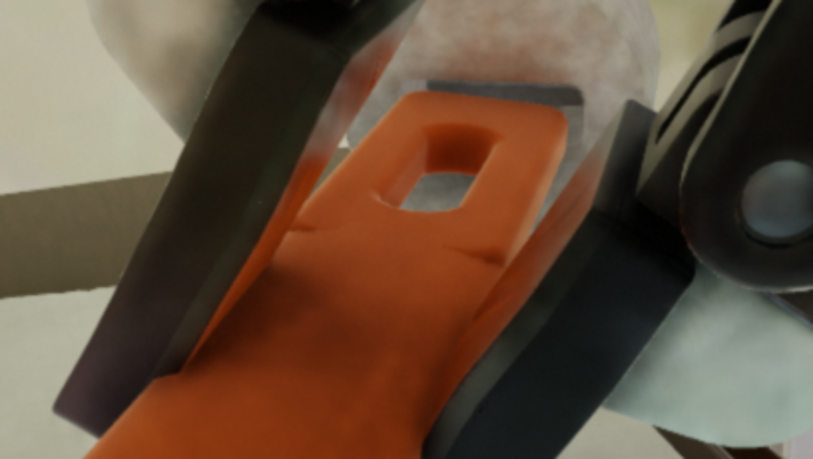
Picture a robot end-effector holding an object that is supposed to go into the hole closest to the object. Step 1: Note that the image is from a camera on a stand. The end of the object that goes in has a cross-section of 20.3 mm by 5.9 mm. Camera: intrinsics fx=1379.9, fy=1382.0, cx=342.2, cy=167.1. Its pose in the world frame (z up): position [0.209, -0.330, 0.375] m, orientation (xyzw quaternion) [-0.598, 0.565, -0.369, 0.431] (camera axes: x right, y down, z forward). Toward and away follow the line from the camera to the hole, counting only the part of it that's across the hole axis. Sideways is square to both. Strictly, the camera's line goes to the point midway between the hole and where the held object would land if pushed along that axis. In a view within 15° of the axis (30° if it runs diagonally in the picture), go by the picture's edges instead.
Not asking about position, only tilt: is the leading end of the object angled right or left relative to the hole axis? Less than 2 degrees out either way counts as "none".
none
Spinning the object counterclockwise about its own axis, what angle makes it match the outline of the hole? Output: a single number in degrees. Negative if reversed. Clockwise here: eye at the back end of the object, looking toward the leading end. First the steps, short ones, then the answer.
Across its leading end, its midline runs from (412, 108) to (562, 127)
Matched to the hole, that would run from (412, 115) to (562, 120)
So it's rolled about 5° clockwise
Answer: 5
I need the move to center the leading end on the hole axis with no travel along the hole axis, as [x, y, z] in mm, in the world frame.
[0.0, -0.2, 0.2]
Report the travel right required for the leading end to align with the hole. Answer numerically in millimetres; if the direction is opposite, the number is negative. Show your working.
Leading end at (486, 118), hole at (489, 113)
Gap along the axis ≈ 1.2 mm
Pushed straight in, it lands at (488, 114)
Its miss has a component of 0.9 px left
Scale that way ≈ 8.32 px/mm
Offset = 0.9 / 8.32 = 0.1 mm
Answer: 0.1
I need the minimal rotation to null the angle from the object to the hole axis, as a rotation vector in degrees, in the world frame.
[-1, -3, 0]
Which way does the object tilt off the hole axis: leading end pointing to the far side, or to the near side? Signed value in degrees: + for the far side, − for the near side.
3
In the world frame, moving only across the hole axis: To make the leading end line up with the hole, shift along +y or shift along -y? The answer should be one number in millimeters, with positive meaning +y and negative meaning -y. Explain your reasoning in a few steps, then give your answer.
Move right ≈ 0.1 mm, along [-0.16, -0.88, -0.45]
Move to the far side ≈ -0.3 mm, along [0.08, 0.44, -0.90]
y: 0.1 × -0.88 + -0.3 × 0.44 = -0.2 mm
Answer: -0.2
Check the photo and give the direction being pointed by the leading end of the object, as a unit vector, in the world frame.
[0.98, -0.18, -0.05]
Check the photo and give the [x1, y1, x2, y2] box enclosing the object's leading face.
[410, 85, 565, 151]
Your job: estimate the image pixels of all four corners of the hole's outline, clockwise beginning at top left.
(397, 78), (584, 84), (583, 148), (400, 141)
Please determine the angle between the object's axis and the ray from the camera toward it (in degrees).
19 degrees
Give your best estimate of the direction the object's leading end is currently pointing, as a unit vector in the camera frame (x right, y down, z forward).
[0.27, -0.31, 0.91]
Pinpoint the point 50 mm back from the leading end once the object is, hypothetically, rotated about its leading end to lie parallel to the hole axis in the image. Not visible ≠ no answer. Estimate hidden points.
(389, 302)
